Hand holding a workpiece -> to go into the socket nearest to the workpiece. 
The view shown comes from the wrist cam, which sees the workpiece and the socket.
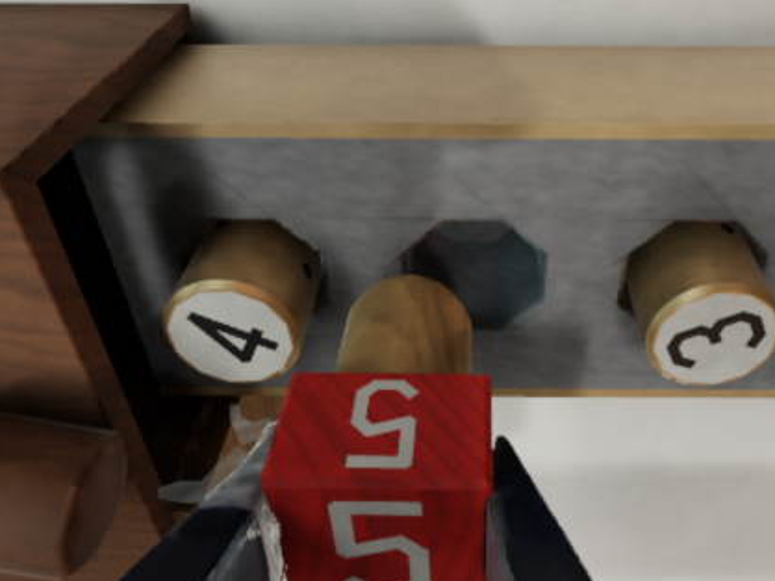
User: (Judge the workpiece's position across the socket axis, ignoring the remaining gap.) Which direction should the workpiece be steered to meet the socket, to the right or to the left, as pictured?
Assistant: It should be steered to the right.

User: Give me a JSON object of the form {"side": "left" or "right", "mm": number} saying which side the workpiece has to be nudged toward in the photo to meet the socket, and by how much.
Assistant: {"side": "right", "mm": 12.1}

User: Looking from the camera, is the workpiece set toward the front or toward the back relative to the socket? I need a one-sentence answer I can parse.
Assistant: It is set toward the back.

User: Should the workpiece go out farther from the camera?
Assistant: No

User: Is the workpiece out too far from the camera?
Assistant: Yes
